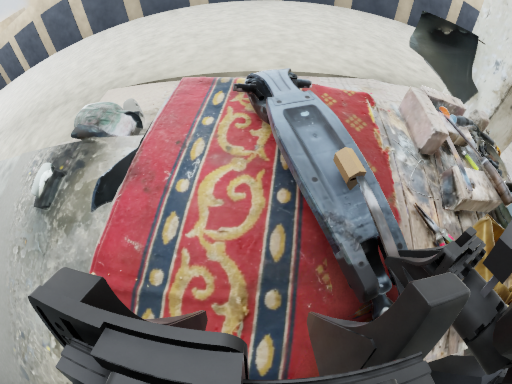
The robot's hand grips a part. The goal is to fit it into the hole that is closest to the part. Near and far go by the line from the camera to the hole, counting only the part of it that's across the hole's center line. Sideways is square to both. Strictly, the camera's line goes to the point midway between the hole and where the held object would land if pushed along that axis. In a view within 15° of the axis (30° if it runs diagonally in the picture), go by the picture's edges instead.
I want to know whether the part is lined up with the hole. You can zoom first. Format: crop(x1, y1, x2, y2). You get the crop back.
crop(300, 140, 400, 240)
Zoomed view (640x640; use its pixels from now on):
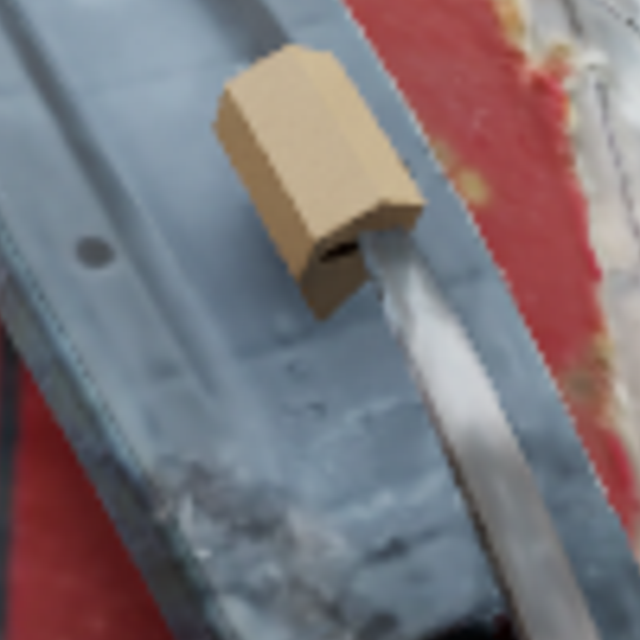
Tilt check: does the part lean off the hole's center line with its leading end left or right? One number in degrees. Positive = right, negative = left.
+3
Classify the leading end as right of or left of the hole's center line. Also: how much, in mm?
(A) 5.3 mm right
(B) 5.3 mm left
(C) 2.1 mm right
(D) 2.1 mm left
A
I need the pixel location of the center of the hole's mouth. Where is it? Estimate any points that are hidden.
(361, 244)
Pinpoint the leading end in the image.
(379, 231)
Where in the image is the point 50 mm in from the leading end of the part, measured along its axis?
(469, 423)
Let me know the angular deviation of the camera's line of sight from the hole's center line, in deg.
68°
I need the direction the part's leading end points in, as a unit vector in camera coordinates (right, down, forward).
[-0.26, -0.87, 0.41]
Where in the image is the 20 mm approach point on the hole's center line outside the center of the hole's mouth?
(400, 314)
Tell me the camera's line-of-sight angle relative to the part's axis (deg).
72°
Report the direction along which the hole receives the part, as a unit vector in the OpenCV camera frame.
[-0.26, -0.83, 0.49]
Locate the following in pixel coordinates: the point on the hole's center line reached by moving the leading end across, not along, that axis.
(362, 246)
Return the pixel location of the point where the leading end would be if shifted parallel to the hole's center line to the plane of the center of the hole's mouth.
(378, 228)
